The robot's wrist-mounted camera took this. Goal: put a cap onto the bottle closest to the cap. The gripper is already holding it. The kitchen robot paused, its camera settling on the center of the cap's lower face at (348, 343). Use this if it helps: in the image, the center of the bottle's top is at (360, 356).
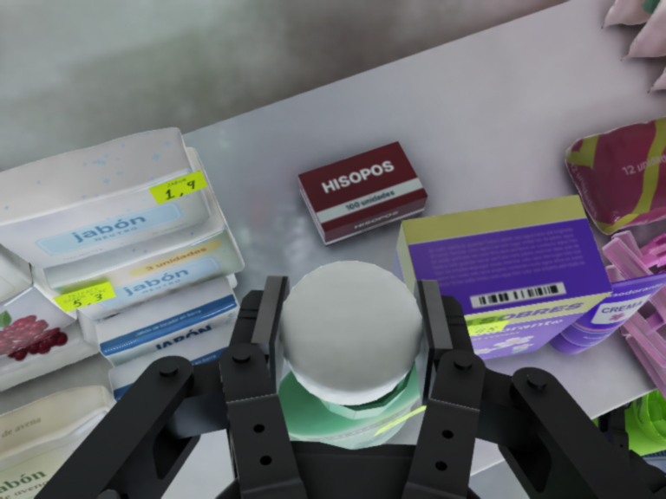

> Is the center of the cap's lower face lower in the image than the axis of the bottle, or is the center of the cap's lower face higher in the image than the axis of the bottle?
higher

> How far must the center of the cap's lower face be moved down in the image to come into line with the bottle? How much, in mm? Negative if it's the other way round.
3.3

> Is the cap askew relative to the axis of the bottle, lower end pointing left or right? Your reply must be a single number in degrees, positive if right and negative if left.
0.1

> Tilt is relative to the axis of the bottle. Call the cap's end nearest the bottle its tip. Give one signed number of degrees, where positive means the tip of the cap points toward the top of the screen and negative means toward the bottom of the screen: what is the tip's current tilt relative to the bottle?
4.3

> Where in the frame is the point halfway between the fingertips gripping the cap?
(351, 309)

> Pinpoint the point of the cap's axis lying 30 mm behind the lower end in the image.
(351, 329)

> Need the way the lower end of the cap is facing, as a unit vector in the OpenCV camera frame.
[-0.01, 0.29, 0.96]

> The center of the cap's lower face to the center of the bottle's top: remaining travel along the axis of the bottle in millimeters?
Hard to tell when looking along the axis: roughly 0 to 17 mm. A side view would help.

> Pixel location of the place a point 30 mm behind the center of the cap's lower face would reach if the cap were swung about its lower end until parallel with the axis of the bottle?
(352, 321)

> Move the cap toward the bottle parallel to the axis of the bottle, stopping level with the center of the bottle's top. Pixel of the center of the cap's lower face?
(348, 347)
